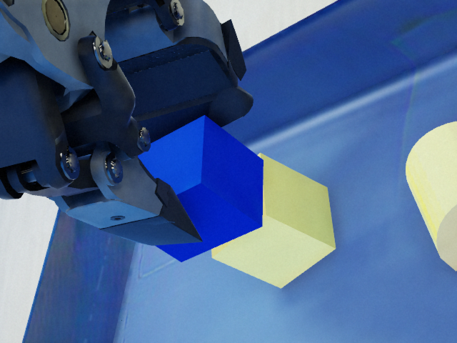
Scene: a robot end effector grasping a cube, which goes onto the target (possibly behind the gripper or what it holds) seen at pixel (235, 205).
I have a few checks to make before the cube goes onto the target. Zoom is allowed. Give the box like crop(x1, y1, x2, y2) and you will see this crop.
crop(110, 100, 330, 320)
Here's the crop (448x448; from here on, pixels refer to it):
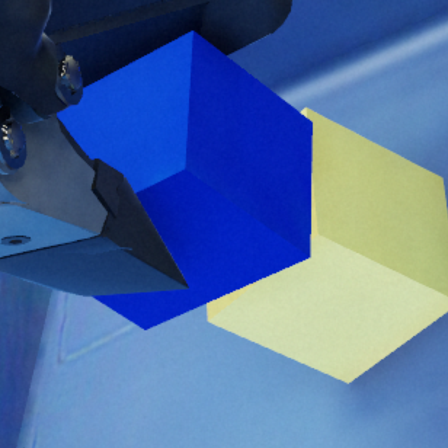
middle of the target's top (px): (256, 214)
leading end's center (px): (228, 226)
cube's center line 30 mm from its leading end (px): (105, 140)
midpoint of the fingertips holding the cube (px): (145, 190)
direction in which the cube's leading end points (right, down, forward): [0.65, 0.47, 0.60]
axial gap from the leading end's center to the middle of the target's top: 4.2 mm
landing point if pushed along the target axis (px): (248, 236)
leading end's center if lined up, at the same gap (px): (236, 204)
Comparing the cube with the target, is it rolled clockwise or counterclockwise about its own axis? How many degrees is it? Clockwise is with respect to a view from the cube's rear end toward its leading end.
clockwise, 6.6°
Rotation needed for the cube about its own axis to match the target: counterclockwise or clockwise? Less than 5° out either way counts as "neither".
counterclockwise
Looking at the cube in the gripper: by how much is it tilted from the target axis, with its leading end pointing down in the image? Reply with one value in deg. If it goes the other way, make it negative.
7.1
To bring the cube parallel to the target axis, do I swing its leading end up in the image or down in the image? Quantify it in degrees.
up, 7.1°
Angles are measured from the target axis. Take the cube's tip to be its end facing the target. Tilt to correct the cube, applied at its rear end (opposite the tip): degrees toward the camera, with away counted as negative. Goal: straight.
-7.4°
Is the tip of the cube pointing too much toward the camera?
No
